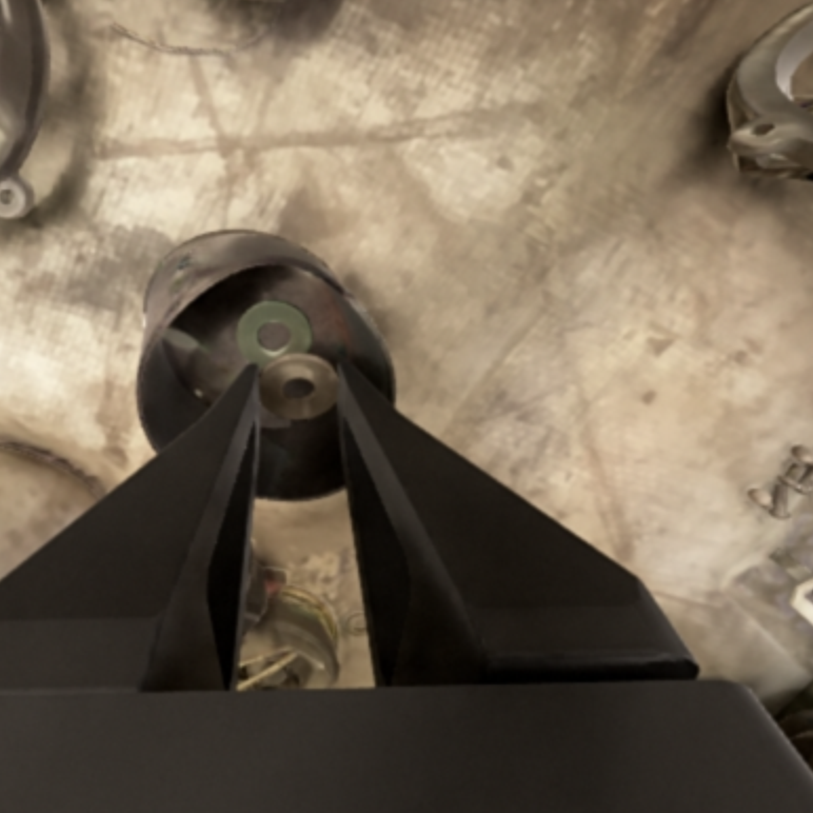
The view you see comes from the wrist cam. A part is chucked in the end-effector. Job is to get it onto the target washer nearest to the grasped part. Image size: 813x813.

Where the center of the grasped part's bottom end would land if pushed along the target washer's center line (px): (297, 342)
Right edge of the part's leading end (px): (339, 385)

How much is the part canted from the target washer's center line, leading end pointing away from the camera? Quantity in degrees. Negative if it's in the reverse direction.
-12
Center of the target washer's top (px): (274, 337)
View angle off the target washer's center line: 26 degrees
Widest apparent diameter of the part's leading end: 83 px
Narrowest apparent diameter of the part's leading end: 61 px

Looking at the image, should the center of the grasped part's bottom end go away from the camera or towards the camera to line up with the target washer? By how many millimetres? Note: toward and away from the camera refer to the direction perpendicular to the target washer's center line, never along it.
Towards, 1.8 mm

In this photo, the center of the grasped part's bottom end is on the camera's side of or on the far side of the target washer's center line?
Far side

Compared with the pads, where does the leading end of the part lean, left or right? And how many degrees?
Unclear from this view: somewhere between 26 degrees left and 43 degrees right. I'd look again from closer, or from another side.
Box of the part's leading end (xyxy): [256, 353, 339, 414]
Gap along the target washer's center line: 26.4 mm
